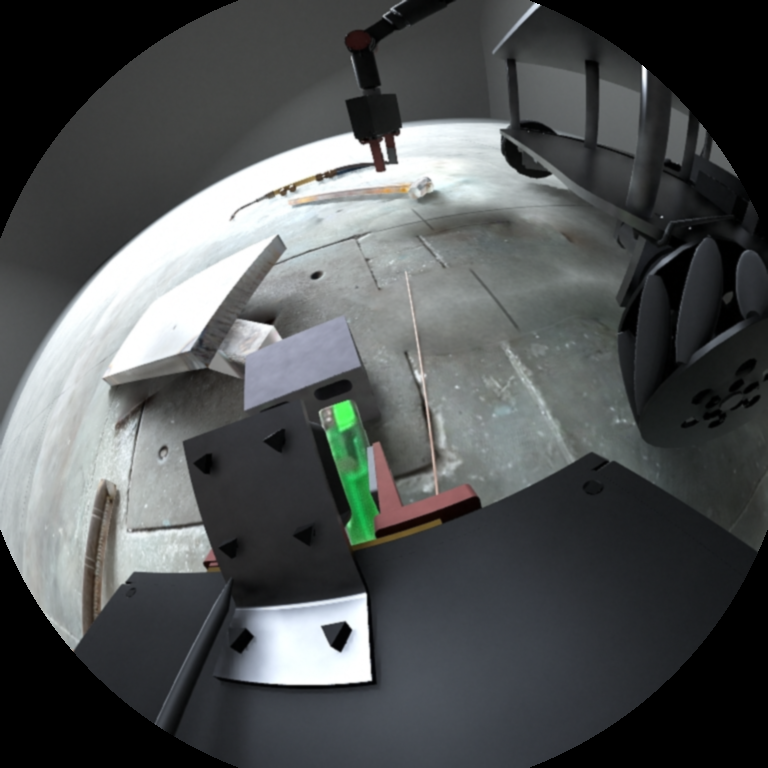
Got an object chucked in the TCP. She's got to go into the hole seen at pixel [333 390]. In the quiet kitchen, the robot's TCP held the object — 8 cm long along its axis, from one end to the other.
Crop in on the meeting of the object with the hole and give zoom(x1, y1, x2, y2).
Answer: zoom(160, 290, 440, 570)
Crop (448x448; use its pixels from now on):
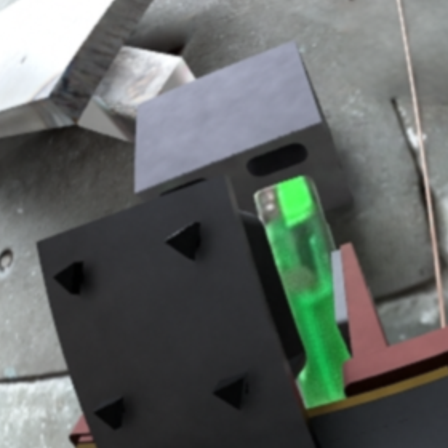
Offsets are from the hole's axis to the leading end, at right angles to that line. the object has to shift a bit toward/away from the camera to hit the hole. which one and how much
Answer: away, 15.8 mm
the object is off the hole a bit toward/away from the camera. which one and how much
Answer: toward, 15.8 mm
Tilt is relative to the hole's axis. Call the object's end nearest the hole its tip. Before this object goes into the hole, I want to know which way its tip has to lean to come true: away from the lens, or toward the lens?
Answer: Away from the lens
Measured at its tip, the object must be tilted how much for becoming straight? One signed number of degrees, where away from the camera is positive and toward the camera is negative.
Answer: +7°
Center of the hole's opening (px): [277, 160]
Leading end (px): [284, 189]
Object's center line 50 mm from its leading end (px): [321, 326]
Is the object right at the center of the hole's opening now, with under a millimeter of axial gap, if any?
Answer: No
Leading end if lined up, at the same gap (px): [289, 211]
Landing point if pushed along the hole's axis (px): [271, 135]
